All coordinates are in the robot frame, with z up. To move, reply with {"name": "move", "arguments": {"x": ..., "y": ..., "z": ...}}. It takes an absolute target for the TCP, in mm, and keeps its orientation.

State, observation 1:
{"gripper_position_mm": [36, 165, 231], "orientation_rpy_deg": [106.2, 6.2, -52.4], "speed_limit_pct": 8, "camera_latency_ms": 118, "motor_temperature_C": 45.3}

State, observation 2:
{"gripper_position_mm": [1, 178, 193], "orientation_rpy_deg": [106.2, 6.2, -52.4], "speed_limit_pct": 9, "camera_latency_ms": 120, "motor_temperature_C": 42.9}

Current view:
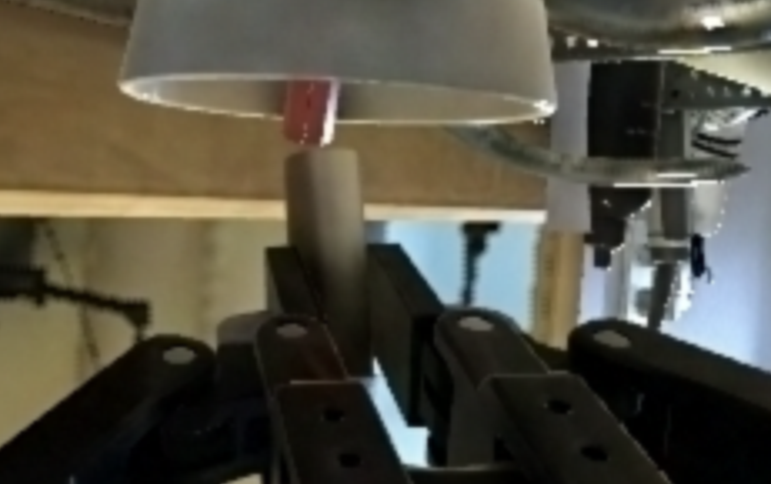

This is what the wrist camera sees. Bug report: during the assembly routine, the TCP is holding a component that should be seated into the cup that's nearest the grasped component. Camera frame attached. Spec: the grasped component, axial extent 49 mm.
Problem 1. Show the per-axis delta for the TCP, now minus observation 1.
[-35, 13, -38]

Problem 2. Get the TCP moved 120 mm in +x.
{"name": "move", "arguments": {"x": 121, "y": 178, "z": 193}}

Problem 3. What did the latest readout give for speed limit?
9%
